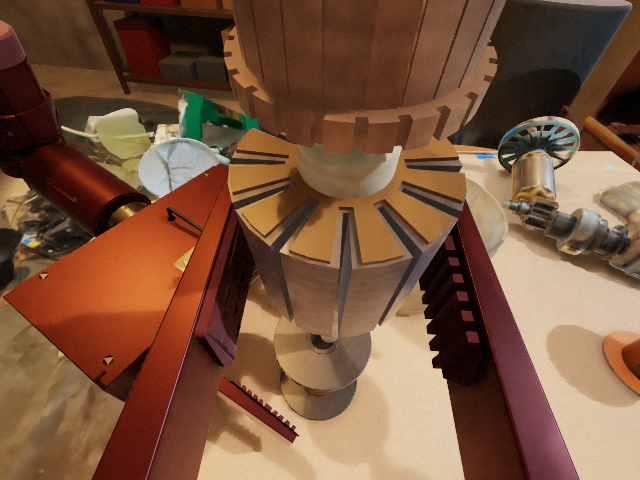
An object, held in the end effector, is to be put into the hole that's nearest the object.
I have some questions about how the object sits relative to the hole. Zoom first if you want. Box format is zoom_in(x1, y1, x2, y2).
zoom_in(270, 290, 370, 390)
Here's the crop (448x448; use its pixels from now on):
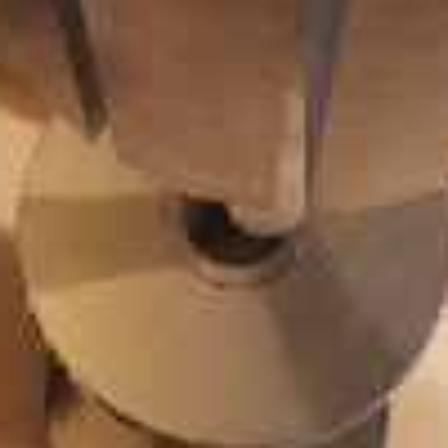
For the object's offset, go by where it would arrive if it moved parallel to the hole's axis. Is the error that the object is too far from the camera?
No
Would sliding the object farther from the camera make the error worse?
No
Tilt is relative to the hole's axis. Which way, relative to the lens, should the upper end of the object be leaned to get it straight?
Away from the lens
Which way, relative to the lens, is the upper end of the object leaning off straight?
Toward the lens
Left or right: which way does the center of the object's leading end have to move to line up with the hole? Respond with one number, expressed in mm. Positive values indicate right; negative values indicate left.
-3
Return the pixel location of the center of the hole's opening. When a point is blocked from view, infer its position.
(237, 212)
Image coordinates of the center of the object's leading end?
(265, 195)
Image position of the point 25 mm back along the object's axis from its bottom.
(272, 129)
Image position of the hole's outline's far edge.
(243, 162)
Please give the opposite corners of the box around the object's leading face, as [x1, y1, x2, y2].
[224, 154, 307, 238]
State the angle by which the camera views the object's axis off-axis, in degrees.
15
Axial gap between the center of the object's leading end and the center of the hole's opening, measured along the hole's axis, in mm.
9 mm
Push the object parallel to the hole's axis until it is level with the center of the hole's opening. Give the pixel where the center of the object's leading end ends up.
(261, 228)
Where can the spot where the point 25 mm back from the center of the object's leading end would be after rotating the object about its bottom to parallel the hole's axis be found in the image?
(280, 88)
